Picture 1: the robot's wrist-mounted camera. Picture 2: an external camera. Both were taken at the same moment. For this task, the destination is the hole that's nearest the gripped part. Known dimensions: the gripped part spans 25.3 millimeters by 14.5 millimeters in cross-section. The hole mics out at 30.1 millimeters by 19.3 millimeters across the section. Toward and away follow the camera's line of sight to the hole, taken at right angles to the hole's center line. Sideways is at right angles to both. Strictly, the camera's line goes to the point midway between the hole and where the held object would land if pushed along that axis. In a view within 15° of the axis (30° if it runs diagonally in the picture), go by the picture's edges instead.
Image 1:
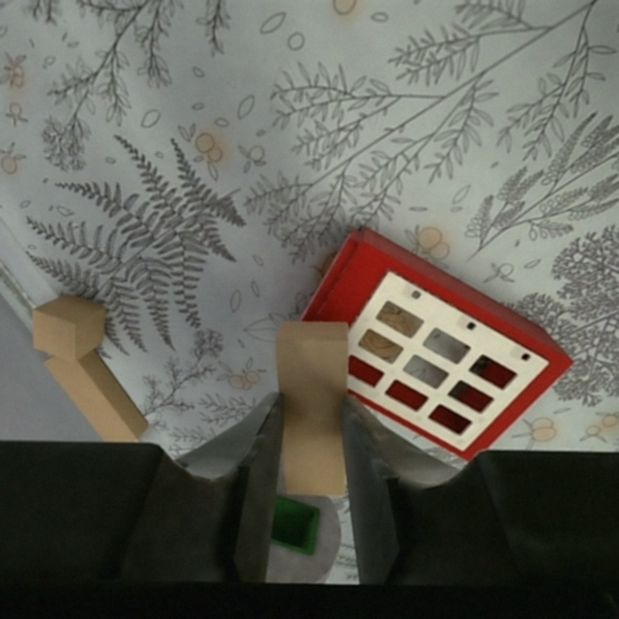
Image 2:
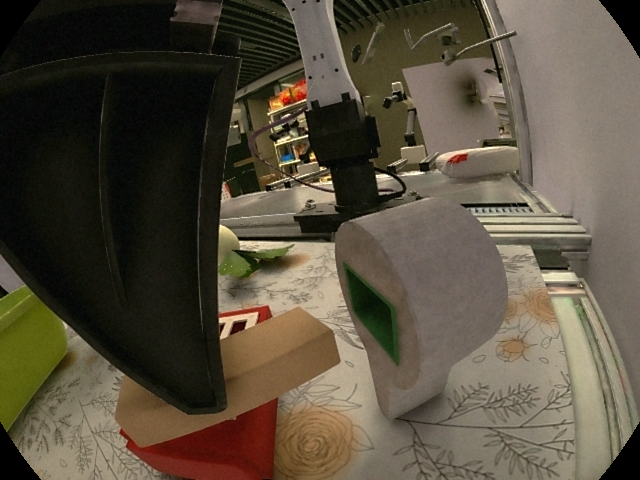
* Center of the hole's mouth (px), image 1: (277, 518)
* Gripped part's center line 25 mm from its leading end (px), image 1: (315, 437)
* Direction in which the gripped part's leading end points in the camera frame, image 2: [0.84, -0.31, 0.45]
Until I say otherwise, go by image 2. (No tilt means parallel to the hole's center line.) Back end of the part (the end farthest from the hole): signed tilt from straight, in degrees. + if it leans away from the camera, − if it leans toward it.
-13°
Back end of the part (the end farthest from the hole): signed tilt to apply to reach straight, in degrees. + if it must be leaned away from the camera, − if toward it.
13°
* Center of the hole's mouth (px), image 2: (368, 310)
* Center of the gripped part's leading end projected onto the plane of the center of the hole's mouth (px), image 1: (307, 506)
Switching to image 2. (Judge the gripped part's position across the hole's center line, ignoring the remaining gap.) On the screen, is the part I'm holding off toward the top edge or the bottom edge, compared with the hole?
bottom
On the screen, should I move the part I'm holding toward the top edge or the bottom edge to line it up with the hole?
top
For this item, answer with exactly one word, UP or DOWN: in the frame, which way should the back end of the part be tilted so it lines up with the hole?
UP
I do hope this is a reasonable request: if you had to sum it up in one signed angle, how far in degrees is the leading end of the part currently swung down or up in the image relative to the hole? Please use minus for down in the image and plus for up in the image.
+7°
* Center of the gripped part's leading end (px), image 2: (319, 332)
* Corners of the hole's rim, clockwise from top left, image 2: (345, 266), (390, 308), (394, 359), (354, 311)
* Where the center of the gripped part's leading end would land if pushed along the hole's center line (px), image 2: (358, 317)
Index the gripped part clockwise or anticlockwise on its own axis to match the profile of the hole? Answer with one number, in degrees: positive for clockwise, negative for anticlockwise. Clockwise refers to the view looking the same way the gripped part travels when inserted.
+5
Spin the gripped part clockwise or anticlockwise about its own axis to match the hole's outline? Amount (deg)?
5° clockwise
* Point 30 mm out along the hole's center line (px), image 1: (293, 468)
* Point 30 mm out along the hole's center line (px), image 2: (277, 343)
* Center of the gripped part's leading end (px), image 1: (315, 482)
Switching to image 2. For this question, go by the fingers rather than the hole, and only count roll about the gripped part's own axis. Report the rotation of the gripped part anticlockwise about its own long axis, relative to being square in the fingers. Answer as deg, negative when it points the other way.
-4
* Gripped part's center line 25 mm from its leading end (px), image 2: (256, 362)
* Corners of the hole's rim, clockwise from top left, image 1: (251, 489), (314, 510), (307, 550), (237, 527)
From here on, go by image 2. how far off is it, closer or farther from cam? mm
farther, 15.6 mm
